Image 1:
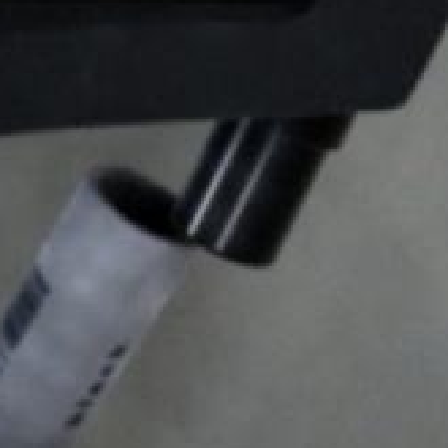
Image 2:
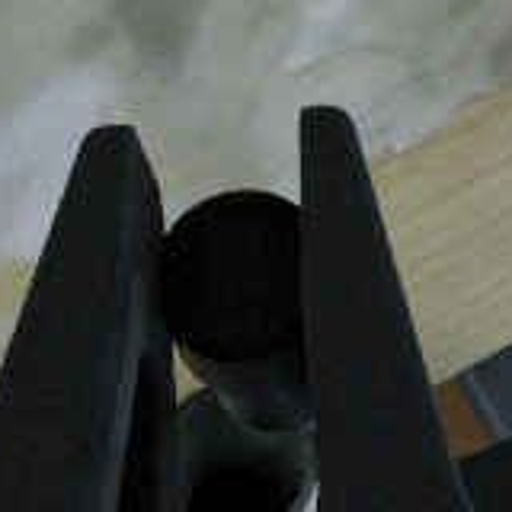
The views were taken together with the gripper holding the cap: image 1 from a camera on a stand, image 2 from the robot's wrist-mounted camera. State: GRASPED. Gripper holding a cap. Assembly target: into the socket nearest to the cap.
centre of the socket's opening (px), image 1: (148, 203)
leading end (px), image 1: (222, 241)
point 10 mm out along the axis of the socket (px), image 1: (196, 126)
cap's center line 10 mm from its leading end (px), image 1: (262, 156)
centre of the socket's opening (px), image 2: (235, 460)
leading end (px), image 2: (281, 365)
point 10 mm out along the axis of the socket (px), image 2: (233, 418)
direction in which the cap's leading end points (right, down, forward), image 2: [0.11, 0.51, 0.85]
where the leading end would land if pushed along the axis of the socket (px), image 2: (281, 370)
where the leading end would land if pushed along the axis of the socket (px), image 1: (216, 250)

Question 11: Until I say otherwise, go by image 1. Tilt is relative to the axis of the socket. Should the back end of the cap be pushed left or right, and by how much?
Right, 6.9°

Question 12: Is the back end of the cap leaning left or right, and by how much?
Left, 6.9°

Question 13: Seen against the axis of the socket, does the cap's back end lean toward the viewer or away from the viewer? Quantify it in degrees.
away, 5.7°

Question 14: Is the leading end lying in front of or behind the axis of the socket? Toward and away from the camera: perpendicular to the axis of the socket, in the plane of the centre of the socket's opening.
in front

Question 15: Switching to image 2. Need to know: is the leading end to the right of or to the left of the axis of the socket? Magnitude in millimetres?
right, 3.9 mm

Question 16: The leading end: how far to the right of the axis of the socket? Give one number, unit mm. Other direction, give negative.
3.9
